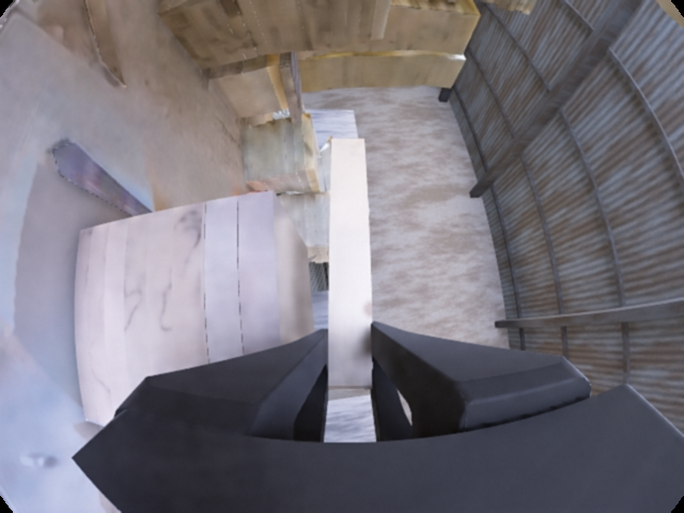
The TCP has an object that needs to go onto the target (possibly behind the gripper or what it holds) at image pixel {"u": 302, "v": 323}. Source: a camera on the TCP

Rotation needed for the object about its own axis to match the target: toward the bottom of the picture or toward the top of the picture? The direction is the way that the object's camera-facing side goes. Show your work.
Across its leading end, its midline runs from (334, 385) to (335, 196)
Matched to the target, that would run from (335, 383) to (335, 191)
So it's rolled about 8° toward the top of the picture
=> Down
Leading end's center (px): (334, 283)
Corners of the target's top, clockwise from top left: (272, 187), (307, 248), (322, 393), (297, 462)
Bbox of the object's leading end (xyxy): [328, 136, 338, 401]
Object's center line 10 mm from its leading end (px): (354, 283)
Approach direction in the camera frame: [-0.99, 0.10, 0.00]
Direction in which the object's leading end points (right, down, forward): [-1.00, 0.01, 0.01]
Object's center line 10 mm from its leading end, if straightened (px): (354, 281)
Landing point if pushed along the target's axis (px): (299, 287)
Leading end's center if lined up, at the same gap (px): (338, 319)
